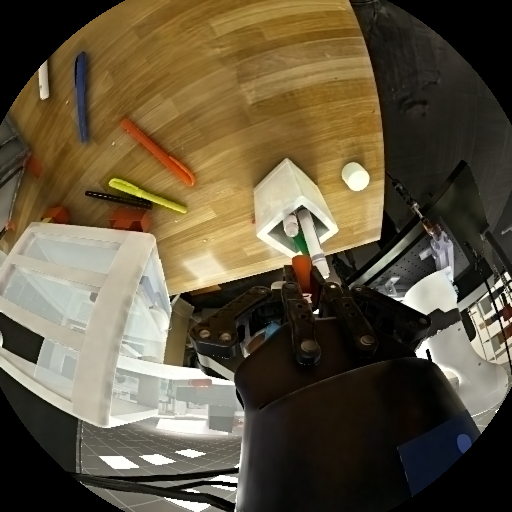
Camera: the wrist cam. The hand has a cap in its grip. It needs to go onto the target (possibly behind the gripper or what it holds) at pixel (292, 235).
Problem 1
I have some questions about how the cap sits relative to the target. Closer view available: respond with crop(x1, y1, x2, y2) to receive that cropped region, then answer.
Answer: crop(240, 220, 340, 320)
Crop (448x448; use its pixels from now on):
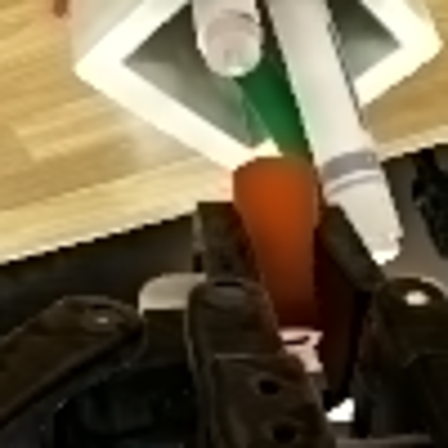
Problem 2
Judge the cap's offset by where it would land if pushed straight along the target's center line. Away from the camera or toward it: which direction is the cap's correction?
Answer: Toward the camera.
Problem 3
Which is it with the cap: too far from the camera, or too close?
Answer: Too far from the camera, 2 mm.
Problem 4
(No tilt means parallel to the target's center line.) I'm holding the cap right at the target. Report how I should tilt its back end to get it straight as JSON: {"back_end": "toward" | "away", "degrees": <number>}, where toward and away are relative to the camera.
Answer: {"back_end": "toward", "degrees": 12.2}
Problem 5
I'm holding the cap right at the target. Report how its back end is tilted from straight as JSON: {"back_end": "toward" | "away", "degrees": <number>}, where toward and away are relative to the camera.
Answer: {"back_end": "away", "degrees": 12.2}
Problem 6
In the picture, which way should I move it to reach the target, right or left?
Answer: left
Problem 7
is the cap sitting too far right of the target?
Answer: yes
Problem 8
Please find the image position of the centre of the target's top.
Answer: (236, 70)
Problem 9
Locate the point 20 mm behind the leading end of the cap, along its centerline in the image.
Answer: (281, 272)
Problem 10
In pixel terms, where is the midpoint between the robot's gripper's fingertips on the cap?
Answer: (268, 248)
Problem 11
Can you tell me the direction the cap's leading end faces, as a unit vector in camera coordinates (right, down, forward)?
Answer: [0.02, -0.89, 0.45]
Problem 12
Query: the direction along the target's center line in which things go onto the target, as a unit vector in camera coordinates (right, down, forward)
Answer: [-0.03, -0.76, 0.65]
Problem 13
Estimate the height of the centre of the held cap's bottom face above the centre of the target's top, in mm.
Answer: 27
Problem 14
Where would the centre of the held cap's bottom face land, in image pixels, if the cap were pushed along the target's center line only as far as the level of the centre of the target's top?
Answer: (250, 75)
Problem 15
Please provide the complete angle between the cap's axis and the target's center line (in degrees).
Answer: 13.9
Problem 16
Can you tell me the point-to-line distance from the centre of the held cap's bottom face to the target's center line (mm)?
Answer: 4
